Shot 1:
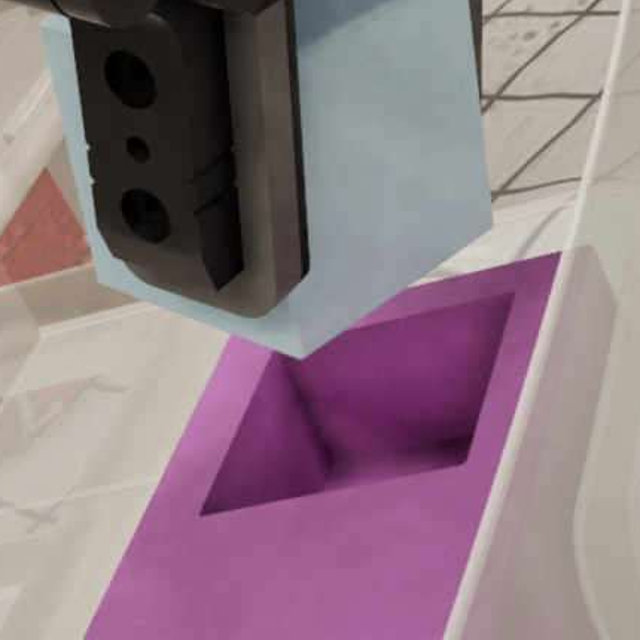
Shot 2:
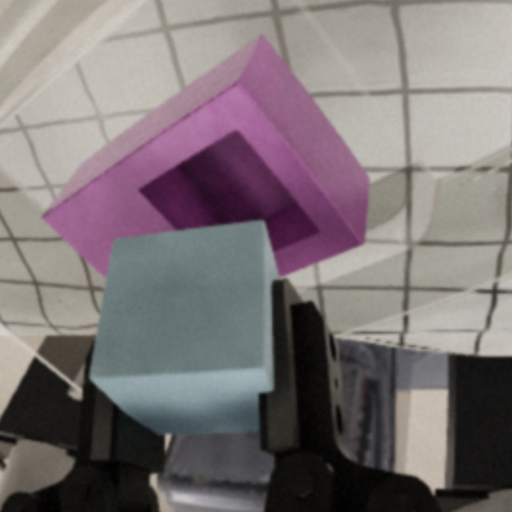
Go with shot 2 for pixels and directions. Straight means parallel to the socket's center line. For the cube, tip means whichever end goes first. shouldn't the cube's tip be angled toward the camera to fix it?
no

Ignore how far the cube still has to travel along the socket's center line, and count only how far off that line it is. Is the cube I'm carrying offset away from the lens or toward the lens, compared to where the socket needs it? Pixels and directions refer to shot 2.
It's offset away from the lens.

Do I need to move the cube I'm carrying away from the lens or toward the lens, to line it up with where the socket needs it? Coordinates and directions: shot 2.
I need to move it toward the lens.

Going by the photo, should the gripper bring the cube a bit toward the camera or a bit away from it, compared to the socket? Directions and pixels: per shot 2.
A bit toward the camera, 1.6 mm.

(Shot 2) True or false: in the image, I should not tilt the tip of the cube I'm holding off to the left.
True

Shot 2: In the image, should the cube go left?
Yes

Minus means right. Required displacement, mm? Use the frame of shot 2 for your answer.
0.7 mm

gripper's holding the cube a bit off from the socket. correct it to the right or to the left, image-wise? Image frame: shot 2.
to the left

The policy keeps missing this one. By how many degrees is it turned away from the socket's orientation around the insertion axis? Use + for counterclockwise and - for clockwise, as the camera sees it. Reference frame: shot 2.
-28°
